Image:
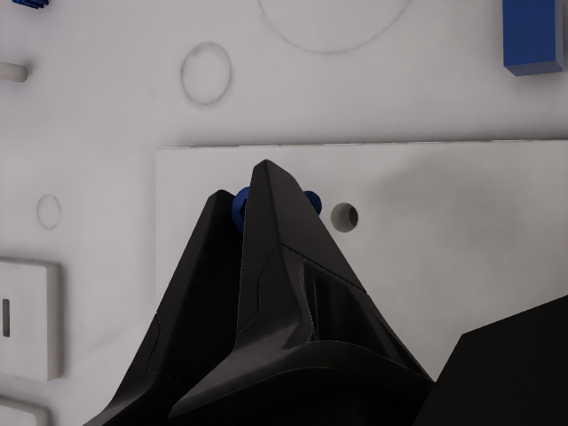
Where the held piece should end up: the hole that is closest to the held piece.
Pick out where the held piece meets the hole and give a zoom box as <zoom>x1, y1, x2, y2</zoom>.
<zoom>260, 170, 370, 280</zoom>
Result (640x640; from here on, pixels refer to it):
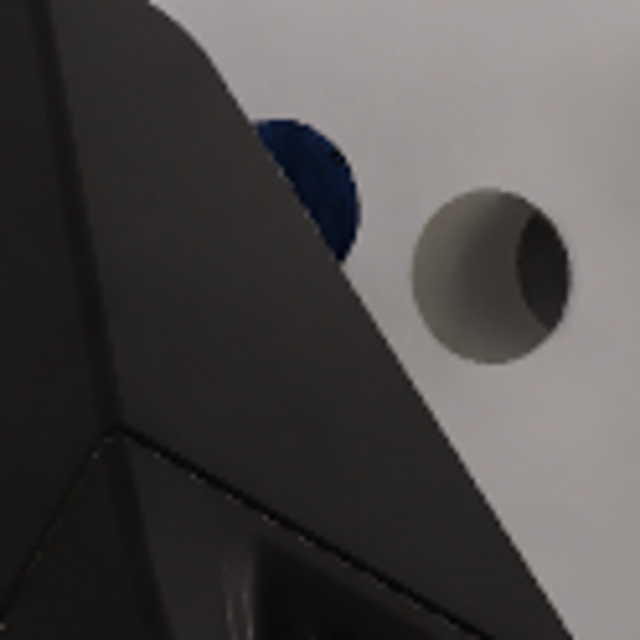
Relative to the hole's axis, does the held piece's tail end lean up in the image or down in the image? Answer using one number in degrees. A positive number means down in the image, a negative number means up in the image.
+2
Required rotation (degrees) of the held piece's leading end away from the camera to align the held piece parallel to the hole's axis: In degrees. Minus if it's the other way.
+3
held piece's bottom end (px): [286, 205]
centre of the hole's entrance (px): [488, 276]
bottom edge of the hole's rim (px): [496, 362]
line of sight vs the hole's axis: 24°
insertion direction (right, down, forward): [0.49, -0.04, 0.87]
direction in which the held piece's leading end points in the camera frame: [0.53, -0.07, 0.84]
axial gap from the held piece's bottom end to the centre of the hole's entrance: 22.1 mm
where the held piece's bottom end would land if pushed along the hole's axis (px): [476, 192]
